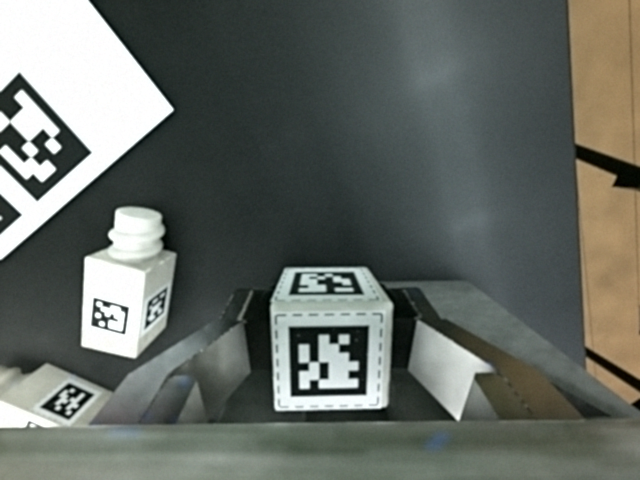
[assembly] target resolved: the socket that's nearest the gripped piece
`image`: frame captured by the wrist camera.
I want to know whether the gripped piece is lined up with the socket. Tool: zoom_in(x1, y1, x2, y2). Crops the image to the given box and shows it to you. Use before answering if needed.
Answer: zoom_in(160, 210, 430, 480)
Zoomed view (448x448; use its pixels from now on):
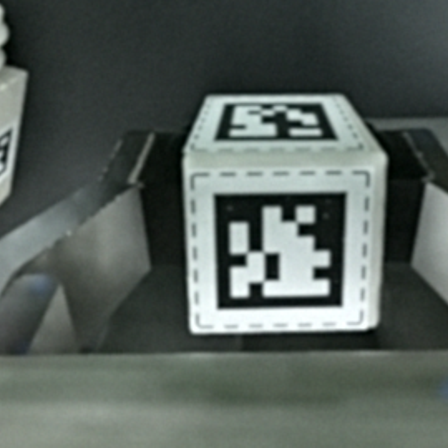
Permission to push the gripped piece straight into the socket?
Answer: Not yet. Tilt the gripped piece's back end 6° closer to the camera, pivoting on its leading end. Move the gripped piece 7.2 mm right. Then push it straight in.
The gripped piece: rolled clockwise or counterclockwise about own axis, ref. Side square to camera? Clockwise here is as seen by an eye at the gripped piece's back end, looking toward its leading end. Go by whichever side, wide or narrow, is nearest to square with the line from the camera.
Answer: counterclockwise
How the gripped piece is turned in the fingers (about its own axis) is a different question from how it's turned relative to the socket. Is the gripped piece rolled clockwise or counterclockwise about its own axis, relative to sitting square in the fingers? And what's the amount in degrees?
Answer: 1° counterclockwise
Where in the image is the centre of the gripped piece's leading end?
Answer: (279, 267)
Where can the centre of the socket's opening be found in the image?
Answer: (315, 312)
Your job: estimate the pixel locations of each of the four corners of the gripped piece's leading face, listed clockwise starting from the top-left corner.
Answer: (209, 221), (340, 219), (380, 333), (188, 337)
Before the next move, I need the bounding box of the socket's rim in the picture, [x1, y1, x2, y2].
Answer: [230, 250, 425, 401]
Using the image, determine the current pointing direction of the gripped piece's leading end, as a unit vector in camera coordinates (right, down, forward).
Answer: [0.00, 0.98, 0.18]
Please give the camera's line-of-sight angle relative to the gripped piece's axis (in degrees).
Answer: 52
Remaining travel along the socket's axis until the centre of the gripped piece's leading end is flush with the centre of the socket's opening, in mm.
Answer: 10.8 mm
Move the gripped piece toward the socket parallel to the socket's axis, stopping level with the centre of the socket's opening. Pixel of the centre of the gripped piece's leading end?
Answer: (279, 311)
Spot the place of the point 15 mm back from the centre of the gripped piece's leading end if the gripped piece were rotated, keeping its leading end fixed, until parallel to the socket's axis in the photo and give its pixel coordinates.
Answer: (278, 199)
